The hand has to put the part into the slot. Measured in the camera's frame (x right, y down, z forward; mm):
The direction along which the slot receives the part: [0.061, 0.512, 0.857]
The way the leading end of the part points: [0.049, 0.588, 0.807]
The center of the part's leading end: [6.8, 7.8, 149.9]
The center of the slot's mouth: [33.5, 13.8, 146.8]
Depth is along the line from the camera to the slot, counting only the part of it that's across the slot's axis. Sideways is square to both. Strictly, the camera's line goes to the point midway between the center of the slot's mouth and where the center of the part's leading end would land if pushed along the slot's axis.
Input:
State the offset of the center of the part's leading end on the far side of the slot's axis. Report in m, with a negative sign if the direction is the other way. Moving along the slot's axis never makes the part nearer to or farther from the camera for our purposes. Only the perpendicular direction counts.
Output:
0.0019
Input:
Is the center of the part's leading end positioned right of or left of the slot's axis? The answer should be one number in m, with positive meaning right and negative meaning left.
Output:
-0.0273
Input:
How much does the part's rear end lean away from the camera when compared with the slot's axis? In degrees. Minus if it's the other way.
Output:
5
